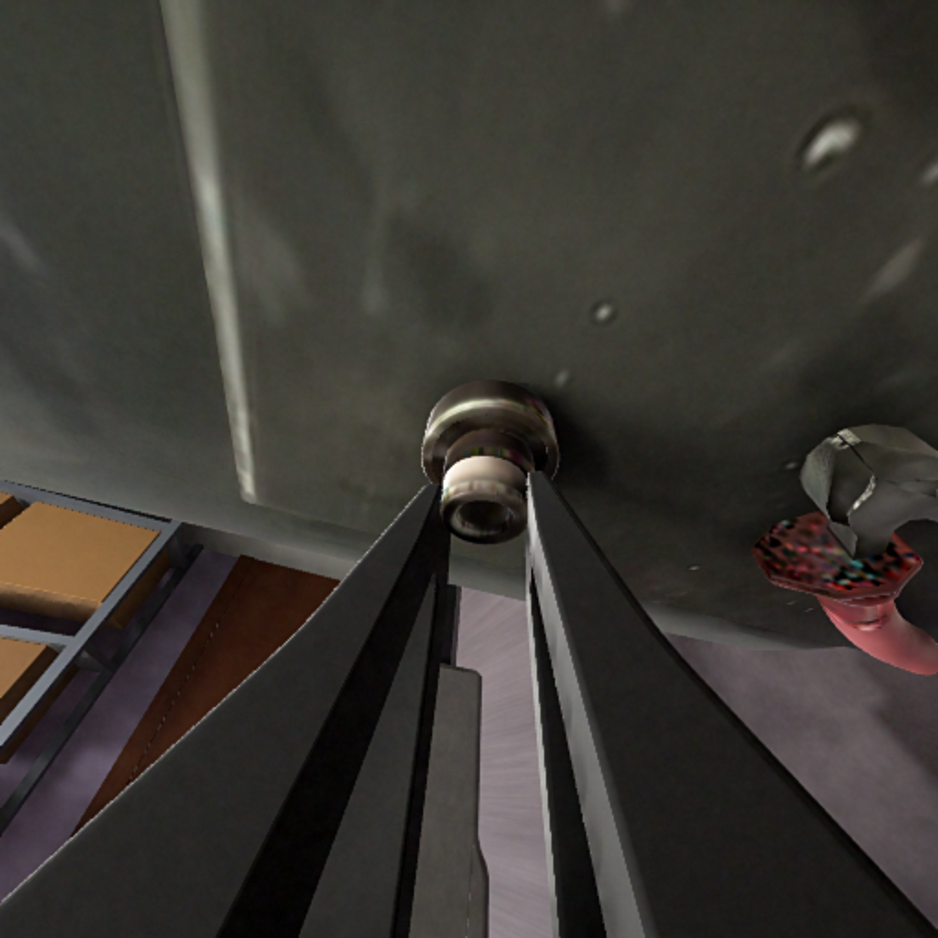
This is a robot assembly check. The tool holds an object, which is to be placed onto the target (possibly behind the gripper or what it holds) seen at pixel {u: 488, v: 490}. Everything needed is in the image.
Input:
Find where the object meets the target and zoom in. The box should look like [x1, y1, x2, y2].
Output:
[410, 380, 600, 570]
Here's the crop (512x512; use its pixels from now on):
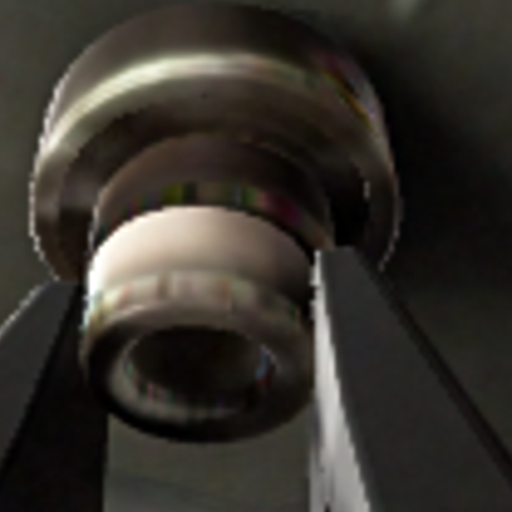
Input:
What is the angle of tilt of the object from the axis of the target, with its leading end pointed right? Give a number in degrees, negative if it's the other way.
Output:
+1
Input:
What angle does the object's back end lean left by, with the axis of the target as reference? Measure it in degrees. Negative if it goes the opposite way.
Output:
+1
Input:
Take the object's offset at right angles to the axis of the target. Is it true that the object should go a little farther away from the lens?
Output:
Yes
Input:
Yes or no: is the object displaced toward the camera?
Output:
Yes
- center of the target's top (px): (210, 299)
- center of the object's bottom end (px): (203, 281)
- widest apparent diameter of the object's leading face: 225 px
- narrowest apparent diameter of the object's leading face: 152 px
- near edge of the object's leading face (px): (205, 197)
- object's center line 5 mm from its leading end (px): (200, 335)
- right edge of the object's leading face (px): (316, 285)
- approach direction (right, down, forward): [0.06, -0.71, 0.71]
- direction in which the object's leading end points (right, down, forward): [0.07, -0.70, 0.71]
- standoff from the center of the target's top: 1 mm
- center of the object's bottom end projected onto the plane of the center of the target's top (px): (203, 272)
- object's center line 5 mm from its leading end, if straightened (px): (201, 335)
